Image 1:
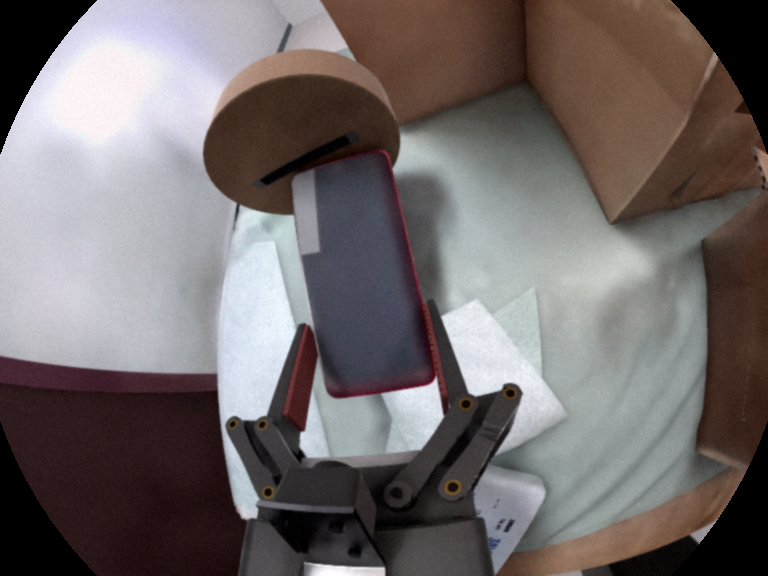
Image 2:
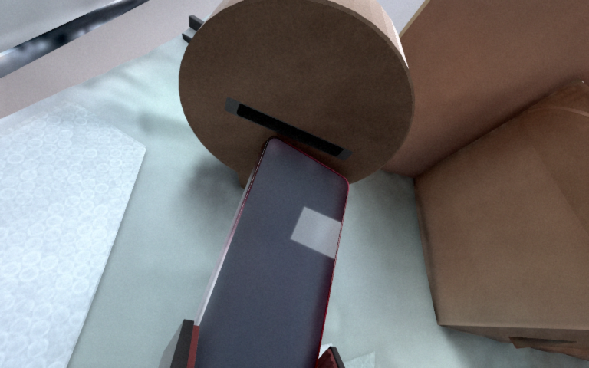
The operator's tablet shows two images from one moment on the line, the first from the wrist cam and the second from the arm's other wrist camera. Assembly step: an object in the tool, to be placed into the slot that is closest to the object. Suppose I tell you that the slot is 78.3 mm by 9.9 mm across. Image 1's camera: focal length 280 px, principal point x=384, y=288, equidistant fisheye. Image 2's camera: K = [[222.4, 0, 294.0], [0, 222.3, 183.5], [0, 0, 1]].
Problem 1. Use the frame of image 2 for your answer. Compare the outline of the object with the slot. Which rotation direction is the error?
Clockwise
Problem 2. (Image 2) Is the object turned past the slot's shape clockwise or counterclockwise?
clockwise
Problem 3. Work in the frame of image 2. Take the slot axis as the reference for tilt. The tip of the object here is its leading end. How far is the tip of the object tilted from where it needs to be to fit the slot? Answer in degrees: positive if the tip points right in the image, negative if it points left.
+7°
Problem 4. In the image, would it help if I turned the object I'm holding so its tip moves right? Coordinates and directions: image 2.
No
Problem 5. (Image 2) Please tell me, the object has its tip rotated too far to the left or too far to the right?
Too far to the right.
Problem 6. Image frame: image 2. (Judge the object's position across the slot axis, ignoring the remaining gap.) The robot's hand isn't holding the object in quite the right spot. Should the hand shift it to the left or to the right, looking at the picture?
It should shift it to the left.
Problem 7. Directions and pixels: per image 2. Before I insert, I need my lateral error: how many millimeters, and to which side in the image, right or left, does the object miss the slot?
16 mm, right
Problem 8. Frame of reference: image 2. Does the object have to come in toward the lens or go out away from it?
in
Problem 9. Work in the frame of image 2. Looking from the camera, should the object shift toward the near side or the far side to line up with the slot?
Near side
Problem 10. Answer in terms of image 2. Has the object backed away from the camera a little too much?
Yes
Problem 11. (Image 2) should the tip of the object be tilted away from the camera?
yes
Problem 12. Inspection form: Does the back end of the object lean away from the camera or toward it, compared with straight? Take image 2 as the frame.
The back end leans 10° away from the camera.
